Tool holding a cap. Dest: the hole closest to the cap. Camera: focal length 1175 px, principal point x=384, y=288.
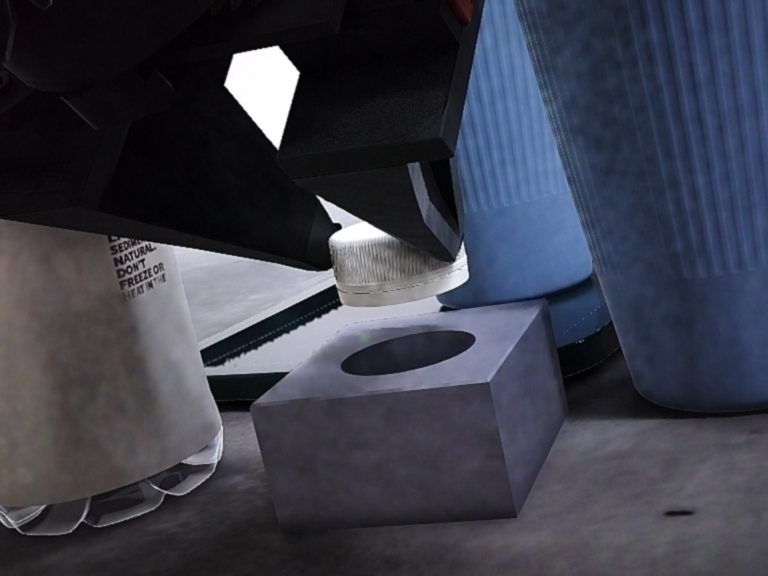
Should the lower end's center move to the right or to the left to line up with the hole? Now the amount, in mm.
left, 2 mm

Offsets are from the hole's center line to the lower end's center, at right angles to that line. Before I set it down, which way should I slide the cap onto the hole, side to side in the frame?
Left

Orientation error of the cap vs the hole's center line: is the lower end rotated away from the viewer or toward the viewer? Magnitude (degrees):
away, 0.5°

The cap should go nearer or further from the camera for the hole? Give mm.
Nearer, 4 mm.

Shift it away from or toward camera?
Toward

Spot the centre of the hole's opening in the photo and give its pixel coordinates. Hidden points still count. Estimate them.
x=407, y=352

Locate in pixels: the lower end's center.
x=404, y=288

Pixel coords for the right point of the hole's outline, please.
x=475, y=337

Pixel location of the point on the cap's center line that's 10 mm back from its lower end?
x=396, y=246

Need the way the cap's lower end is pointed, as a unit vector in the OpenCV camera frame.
[0.19, 0.96, 0.21]

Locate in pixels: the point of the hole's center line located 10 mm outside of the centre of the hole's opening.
x=398, y=310

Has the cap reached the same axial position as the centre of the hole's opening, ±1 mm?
no

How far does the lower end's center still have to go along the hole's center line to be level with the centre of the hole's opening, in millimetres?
14 mm

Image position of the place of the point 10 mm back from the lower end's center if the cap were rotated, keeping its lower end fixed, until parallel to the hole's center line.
x=395, y=246

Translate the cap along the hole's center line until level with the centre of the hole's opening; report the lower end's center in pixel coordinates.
x=417, y=346
